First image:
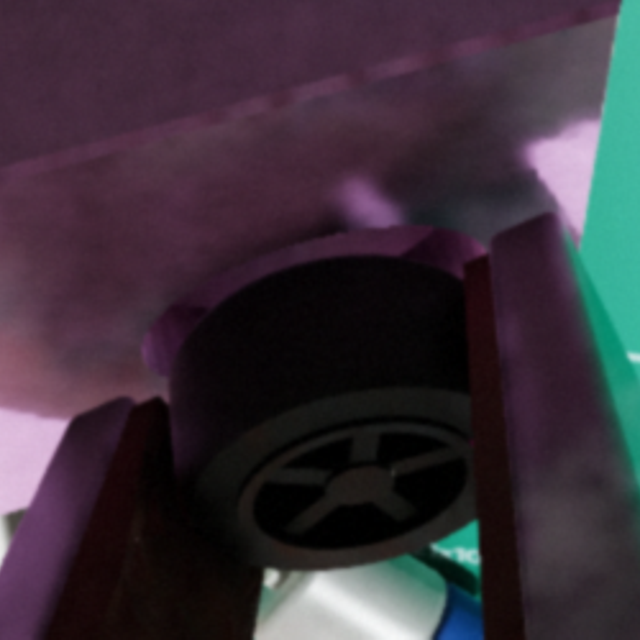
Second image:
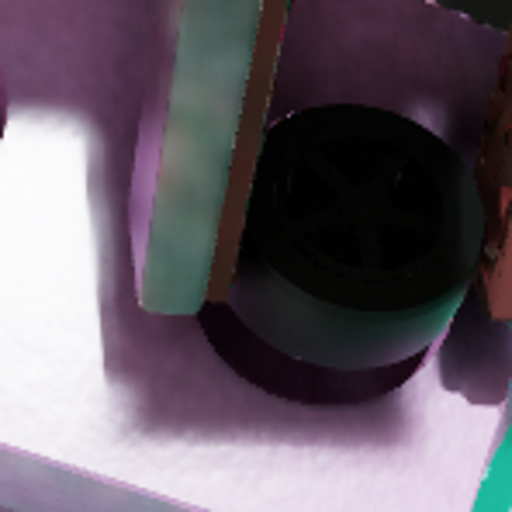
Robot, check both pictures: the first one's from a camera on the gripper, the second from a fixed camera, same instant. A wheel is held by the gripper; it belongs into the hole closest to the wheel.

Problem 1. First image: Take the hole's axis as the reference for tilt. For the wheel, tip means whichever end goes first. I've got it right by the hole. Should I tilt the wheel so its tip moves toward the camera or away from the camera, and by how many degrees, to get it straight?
Tip toward the camera, 15.9°
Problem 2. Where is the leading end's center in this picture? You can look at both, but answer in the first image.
(335, 355)
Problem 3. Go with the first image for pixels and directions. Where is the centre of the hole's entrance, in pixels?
(319, 311)
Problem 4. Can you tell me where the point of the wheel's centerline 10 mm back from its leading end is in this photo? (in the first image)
(357, 473)
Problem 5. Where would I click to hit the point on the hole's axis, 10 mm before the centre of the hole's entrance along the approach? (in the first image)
(355, 437)
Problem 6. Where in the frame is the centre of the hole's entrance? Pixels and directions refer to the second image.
(327, 274)
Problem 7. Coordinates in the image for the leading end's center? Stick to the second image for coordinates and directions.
(337, 264)
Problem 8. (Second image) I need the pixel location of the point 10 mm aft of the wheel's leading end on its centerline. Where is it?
(362, 210)
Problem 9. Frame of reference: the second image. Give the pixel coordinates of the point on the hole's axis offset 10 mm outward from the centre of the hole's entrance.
(349, 249)
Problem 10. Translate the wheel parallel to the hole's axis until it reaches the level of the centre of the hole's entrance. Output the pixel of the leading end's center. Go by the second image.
(329, 273)
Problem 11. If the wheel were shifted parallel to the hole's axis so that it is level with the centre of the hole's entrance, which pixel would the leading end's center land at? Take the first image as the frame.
(322, 310)
